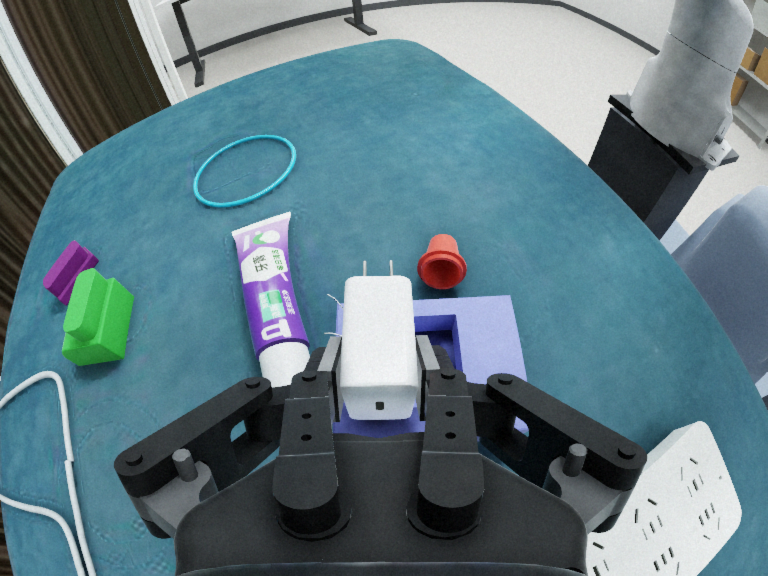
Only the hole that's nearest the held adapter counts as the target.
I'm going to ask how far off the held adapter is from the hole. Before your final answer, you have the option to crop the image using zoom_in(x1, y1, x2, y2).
zoom_in(230, 270, 490, 530)
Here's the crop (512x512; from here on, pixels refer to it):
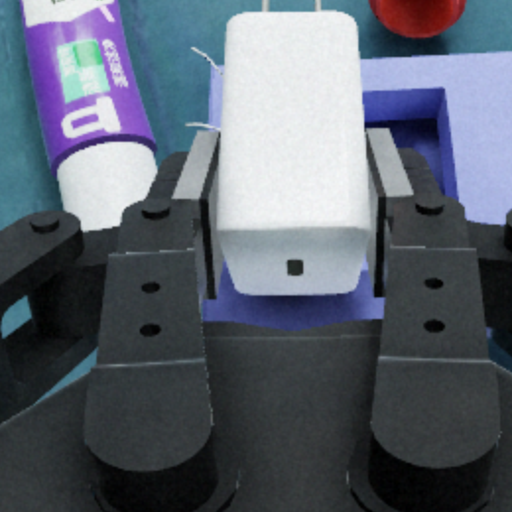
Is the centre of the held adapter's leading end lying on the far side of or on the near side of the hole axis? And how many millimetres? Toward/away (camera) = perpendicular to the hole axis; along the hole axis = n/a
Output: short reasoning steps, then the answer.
Leading end at (294, 203), hole at (399, 174)
Gap along the axis ≈ 4.8 mm
Pushed straight in, it lands at (296, 208)
Its miss has a component of 34.0 px to the near side
Scale that way ≈ 3.48 px/mm
Offset = 34.0 / 3.48 = 9.8 mm
=> near side, 9.8 mm
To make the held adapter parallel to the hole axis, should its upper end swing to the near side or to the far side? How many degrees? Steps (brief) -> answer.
If it were straight, the held adapter would be seen about 18° from end-on
It's seen about 22° from end-on
Its upper end leans 22 - 18 = 4° to the far side, so its leading end points to the near side
=> near side, 4 deg
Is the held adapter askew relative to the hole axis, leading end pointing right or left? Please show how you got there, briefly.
Leading end at (294, 203)
30 mm back along its center line: (293, 152)
If it were straight, that would be at (285, 162)
The difference has a component of 7.1 px right
At about 4.47 px/mm, that's 7.1 / 4.47 = 1.6 mm
Its upper end leans asin(1.6 / 30) = 3° that way, so its leading end points left
=> left
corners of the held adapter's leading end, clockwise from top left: (247, 120), (340, 118), (348, 294), (243, 296)
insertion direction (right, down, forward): [0.06, 0.52, 0.85]
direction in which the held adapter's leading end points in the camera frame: [0.00, 0.59, 0.81]
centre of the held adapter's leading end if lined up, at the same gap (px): (400, 168)
